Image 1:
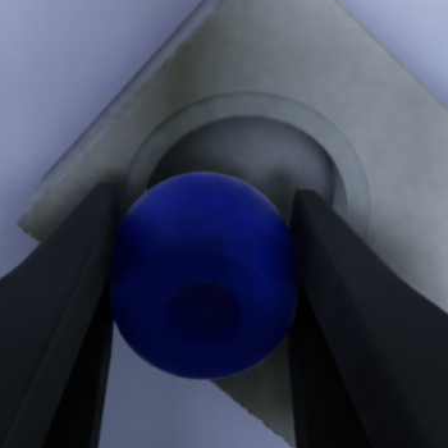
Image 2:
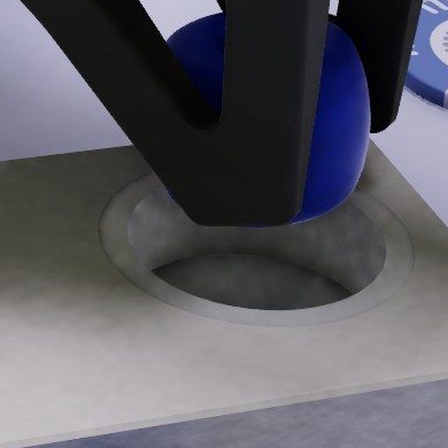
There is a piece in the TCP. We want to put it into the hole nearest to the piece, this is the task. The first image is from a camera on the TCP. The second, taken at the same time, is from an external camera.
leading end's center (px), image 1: (203, 237)
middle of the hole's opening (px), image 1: (244, 214)
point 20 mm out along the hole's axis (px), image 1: (253, 265)
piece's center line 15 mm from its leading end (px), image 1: (203, 290)
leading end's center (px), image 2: (261, 190)
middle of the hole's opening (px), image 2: (256, 238)
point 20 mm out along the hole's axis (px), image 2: (272, 102)
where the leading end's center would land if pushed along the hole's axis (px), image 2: (259, 209)
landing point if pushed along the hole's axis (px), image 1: (202, 230)
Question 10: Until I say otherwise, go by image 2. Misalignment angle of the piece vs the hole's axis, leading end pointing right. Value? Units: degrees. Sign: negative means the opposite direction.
+7
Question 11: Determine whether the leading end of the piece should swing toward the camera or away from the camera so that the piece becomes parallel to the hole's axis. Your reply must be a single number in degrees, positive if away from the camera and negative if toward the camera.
+3
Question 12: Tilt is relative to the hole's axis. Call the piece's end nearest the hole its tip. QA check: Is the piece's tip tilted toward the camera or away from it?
The tip is tilted 3° toward the camera.
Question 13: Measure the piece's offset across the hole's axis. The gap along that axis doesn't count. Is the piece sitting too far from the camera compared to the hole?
Yes
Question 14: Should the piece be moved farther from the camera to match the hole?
No
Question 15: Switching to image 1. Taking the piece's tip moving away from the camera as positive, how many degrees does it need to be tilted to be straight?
8°
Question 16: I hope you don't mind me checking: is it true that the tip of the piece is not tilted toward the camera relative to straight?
No
